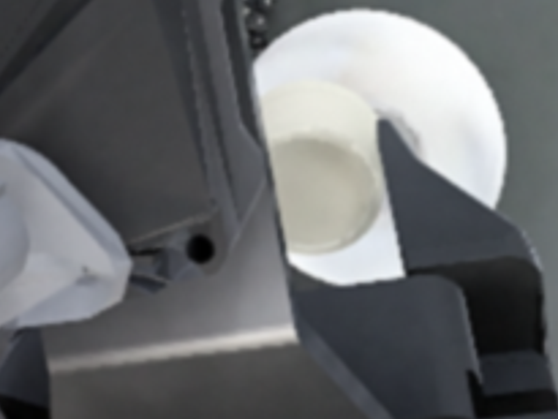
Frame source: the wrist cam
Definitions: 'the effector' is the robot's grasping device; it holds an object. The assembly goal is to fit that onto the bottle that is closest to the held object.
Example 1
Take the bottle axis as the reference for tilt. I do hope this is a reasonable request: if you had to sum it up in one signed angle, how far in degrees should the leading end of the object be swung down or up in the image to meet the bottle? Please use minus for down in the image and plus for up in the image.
-22°
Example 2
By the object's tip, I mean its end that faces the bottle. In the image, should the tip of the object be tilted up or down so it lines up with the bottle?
down
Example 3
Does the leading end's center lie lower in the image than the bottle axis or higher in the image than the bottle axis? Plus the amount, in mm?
higher, 5.4 mm
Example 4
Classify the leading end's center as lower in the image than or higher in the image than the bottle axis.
higher
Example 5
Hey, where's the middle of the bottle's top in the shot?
(372, 160)
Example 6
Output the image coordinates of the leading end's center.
(312, 144)
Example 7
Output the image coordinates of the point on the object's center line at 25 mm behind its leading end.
(307, 194)
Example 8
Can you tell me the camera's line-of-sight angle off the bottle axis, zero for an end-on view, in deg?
8°
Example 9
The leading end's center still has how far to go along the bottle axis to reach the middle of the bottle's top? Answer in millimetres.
Unclear when looking along the axis: roughly 0 to 19 mm. A side view would settle it.
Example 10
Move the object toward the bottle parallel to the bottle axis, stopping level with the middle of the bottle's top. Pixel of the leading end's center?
(313, 141)
